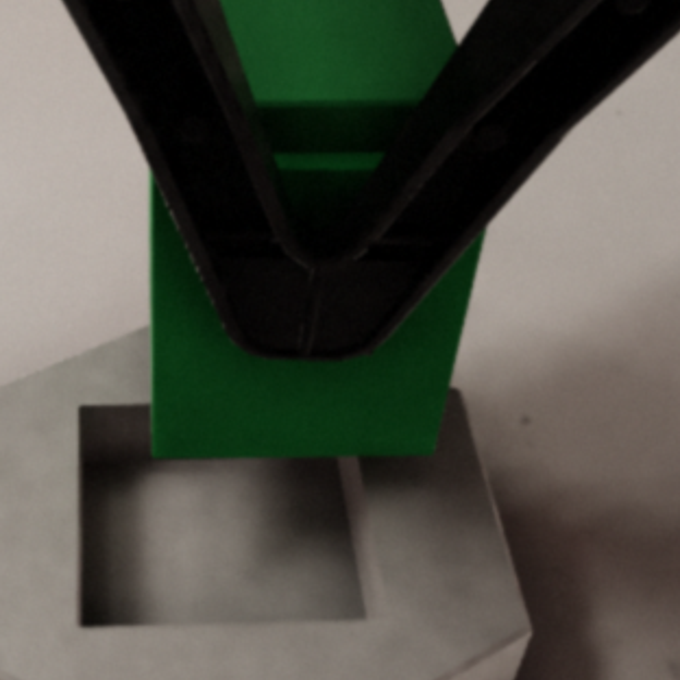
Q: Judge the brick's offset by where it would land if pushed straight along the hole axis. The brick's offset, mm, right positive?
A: 5.5 mm

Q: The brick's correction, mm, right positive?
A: -5.5 mm

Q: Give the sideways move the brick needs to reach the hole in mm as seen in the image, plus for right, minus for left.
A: -5.5 mm

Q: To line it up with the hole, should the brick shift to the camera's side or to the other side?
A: the camera's side

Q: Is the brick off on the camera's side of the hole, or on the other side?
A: the other side
